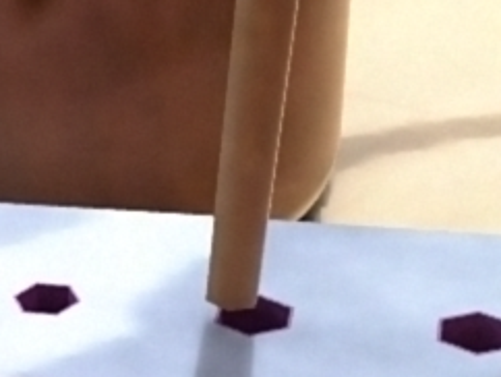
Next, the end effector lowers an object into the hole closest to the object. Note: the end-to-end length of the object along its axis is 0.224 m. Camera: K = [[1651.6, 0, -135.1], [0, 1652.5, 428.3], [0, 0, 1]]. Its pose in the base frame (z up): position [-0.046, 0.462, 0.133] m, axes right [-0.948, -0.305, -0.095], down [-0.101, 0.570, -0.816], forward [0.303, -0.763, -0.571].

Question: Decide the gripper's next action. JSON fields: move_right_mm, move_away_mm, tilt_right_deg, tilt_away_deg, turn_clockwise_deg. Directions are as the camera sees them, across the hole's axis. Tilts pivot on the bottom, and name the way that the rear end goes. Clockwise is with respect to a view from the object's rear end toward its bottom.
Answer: {"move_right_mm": 1.9, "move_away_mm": 0.9, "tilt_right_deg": -4, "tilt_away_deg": -2, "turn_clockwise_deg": 0}
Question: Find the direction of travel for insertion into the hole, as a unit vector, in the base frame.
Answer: [0.00, 0.00, -1.00]
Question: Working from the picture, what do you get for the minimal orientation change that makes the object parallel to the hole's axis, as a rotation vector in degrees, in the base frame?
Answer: [-2, 4, 0]
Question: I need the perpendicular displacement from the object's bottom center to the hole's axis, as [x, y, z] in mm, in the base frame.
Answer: [-1.8, -1.1, 0.0]
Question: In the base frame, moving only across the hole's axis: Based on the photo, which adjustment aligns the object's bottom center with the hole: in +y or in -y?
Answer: -y
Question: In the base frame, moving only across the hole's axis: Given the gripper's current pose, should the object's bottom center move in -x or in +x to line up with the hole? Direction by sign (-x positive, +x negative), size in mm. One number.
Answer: 1.8
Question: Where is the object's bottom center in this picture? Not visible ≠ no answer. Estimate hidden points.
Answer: (231, 297)
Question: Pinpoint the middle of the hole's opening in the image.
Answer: (254, 315)
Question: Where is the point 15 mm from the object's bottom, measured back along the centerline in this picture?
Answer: (251, 134)
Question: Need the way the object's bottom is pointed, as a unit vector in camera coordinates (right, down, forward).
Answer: [0.02, 0.83, 0.56]
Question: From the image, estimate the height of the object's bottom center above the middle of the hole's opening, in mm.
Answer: 2.2 mm
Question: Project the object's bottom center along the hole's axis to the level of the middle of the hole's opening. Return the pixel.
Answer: (231, 319)
